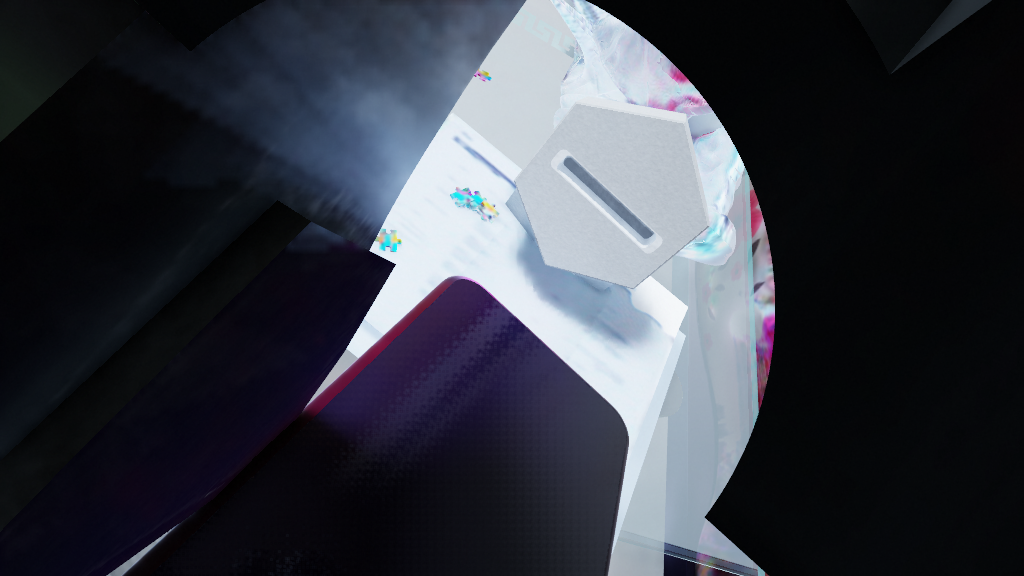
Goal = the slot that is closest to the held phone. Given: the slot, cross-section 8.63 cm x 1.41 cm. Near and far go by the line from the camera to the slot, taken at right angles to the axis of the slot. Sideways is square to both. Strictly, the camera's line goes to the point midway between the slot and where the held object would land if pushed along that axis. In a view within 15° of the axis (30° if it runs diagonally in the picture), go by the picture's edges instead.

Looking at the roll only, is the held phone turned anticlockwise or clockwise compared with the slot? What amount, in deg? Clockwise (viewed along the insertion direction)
1 degree clockwise
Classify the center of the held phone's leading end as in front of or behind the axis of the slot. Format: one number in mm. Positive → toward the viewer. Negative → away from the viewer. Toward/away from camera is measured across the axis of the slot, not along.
3.6
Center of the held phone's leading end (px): [542, 351]
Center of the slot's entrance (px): [606, 202]
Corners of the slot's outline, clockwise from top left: [567, 152], [659, 237], [644, 250], [554, 168]
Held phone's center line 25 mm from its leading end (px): [519, 397]
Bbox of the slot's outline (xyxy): [554, 152, 659, 250]
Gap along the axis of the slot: 186.5 mm
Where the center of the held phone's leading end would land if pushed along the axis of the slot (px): [616, 201]
